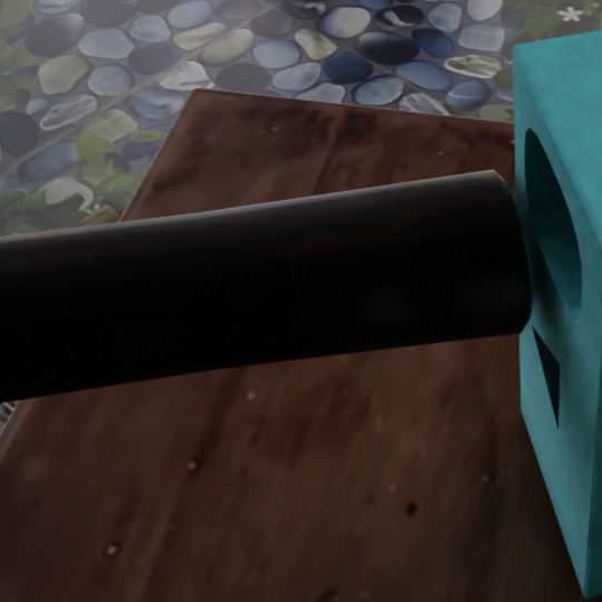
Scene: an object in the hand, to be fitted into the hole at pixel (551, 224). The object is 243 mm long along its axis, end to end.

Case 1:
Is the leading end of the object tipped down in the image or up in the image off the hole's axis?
Down
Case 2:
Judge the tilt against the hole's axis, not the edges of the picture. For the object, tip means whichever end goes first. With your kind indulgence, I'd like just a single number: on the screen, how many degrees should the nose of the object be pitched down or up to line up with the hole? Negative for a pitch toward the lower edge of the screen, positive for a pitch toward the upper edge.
+4°
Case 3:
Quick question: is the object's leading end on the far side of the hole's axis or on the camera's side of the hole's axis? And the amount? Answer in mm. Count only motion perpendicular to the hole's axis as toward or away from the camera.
Far side, 20 mm
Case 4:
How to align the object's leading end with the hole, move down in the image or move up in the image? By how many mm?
Up, 3 mm
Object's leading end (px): (516, 249)
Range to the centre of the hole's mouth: 16.2 cm
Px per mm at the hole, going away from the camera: 1.3
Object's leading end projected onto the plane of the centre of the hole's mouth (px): (532, 246)
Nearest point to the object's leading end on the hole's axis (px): (534, 228)
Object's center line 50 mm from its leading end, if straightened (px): (222, 311)
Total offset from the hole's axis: 20 mm
